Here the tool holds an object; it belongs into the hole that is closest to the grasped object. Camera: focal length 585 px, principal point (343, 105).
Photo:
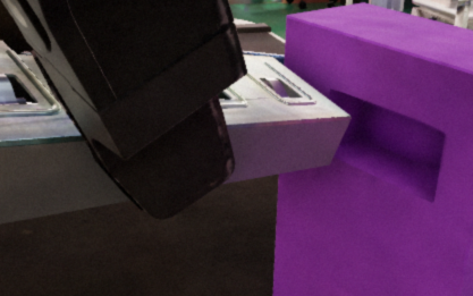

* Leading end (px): (302, 108)
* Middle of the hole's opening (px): (379, 142)
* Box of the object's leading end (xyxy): [256, 55, 355, 165]
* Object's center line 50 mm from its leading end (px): (135, 119)
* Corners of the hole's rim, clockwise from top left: (328, 86), (446, 130), (434, 204), (323, 152)
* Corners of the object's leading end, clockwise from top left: (274, 55), (355, 116), (332, 165), (256, 102)
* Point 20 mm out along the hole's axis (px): (323, 167)
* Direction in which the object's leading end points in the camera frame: [0.60, -0.04, 0.80]
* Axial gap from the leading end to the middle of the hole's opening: 2 mm
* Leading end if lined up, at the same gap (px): (374, 144)
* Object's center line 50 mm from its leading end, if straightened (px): (129, 165)
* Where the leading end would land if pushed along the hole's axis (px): (307, 107)
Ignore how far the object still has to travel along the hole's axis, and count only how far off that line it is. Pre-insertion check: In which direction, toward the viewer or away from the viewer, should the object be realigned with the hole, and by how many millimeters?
Toward the viewer, 19 mm
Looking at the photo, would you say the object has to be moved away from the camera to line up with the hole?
No
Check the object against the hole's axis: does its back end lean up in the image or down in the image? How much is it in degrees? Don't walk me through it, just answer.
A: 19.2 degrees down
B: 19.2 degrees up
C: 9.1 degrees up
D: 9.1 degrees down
C
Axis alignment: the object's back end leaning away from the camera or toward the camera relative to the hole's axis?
Toward
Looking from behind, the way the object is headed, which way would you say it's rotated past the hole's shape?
Clockwise.
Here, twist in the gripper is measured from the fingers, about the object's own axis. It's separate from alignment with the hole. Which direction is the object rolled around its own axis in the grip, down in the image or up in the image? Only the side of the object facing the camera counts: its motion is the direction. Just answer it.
Down
